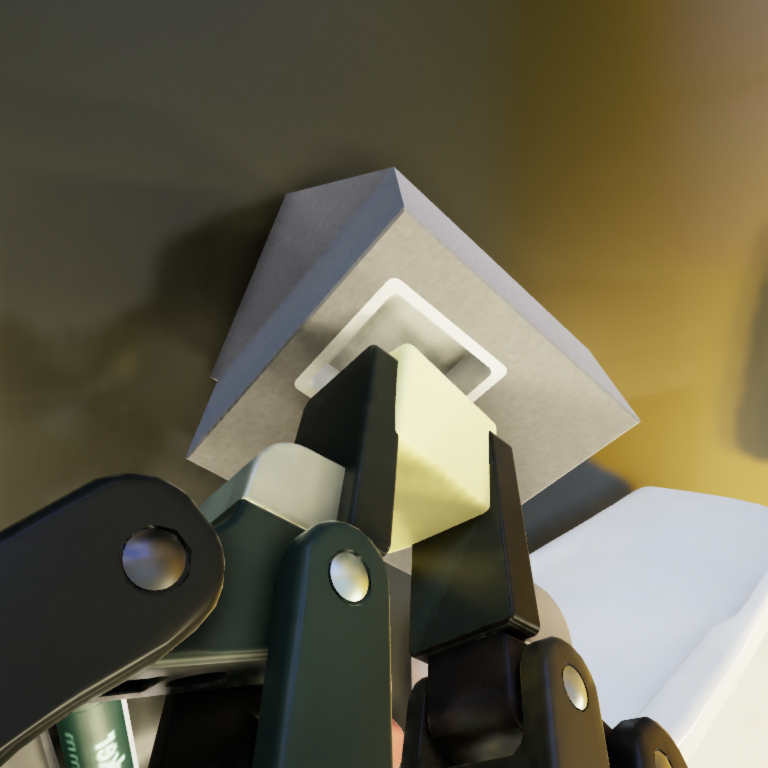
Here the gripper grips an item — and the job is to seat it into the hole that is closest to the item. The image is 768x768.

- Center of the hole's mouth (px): (400, 377)
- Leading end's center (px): (402, 411)
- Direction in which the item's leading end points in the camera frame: [0.13, -0.70, 0.70]
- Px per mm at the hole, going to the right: 4.7
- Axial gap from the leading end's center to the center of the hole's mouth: 8.0 mm
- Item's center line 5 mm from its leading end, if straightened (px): (404, 427)
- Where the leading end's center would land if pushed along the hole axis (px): (400, 389)
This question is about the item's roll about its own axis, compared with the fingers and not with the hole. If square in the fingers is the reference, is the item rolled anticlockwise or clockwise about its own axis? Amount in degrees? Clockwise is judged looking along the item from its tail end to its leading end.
Clockwise, 7°
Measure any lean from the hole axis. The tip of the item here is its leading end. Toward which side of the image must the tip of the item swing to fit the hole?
Left
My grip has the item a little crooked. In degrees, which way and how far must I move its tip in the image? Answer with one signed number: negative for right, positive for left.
11°
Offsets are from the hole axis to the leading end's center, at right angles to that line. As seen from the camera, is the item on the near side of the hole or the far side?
far
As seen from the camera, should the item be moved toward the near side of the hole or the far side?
near
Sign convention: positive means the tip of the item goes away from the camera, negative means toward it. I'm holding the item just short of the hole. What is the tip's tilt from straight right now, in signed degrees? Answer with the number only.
-9
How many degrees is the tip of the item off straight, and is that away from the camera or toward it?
9°, toward the camera
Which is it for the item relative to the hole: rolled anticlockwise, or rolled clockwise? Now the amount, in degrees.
Clockwise, 6°
